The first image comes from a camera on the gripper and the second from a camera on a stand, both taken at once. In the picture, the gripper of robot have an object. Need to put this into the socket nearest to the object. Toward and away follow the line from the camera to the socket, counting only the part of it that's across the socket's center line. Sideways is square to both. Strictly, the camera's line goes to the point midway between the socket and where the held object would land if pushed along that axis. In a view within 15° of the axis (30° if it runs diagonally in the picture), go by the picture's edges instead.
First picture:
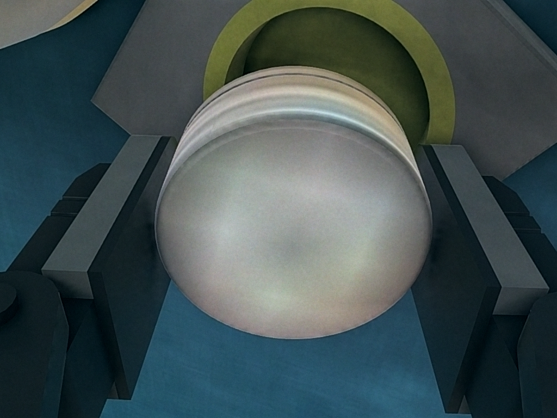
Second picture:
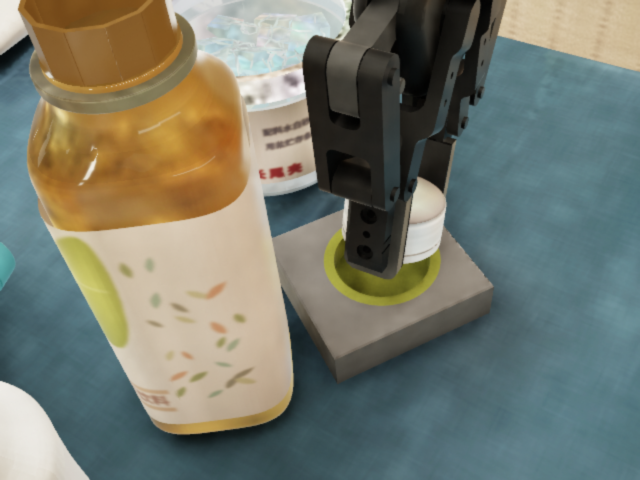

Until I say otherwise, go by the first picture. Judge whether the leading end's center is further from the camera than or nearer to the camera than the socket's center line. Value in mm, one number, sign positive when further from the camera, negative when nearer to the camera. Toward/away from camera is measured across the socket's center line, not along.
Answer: 4
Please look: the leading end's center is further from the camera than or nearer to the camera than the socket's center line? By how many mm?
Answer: 4 mm further
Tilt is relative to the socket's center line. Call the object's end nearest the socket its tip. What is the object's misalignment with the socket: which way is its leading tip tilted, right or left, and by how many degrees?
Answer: Left, 14 degrees
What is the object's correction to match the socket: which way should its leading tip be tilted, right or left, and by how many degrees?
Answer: Right, 14 degrees
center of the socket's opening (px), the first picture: [320, 117]
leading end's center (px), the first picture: [293, 180]
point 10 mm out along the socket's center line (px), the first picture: [307, 138]
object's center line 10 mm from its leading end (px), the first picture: [292, 212]
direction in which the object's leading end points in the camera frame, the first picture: [0.03, -0.55, 0.83]
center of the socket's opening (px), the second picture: [381, 258]
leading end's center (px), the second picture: [390, 234]
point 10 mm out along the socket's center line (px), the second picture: [381, 243]
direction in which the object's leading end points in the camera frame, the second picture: [-0.06, 0.81, 0.58]
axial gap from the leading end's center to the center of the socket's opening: 18 mm
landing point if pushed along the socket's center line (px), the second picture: [391, 261]
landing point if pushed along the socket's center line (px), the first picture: [317, 138]
